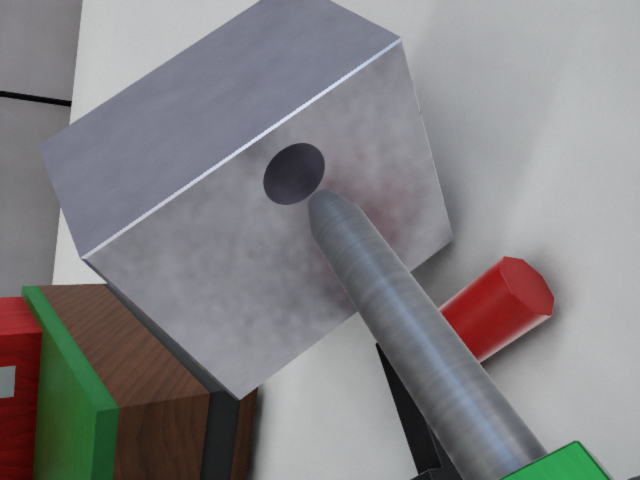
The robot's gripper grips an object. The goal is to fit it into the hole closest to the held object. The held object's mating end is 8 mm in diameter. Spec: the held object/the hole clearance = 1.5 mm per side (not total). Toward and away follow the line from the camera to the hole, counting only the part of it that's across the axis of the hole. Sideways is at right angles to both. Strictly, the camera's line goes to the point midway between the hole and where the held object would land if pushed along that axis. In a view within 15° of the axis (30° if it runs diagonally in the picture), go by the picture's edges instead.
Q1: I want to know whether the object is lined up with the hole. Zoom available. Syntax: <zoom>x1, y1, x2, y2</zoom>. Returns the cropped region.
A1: <zoom>180, 80, 490, 390</zoom>
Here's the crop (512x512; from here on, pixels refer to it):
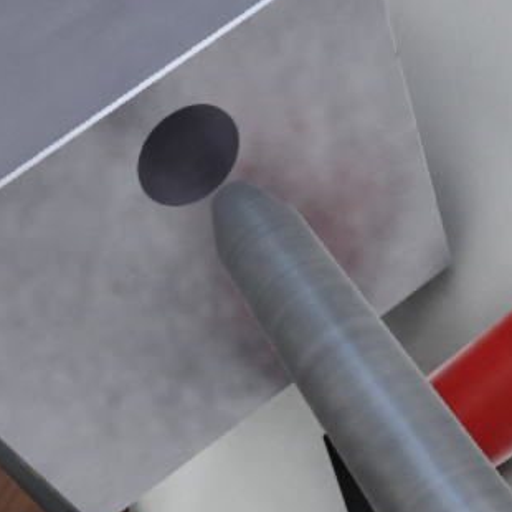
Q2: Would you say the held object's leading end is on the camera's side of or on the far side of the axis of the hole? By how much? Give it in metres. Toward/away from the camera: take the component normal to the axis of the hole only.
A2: 0.0001 m to the far side
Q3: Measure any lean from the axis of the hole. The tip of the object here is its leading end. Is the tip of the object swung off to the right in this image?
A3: Yes.
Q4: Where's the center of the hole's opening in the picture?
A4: (189, 156)
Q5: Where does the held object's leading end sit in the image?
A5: (232, 200)
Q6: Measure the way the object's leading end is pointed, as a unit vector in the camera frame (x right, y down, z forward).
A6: [-0.39, -0.61, 0.69]
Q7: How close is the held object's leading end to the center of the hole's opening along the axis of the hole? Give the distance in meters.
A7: 0.0081 m
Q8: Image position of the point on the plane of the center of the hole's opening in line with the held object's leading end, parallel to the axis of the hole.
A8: (190, 157)
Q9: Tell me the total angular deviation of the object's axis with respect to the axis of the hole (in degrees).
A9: 7
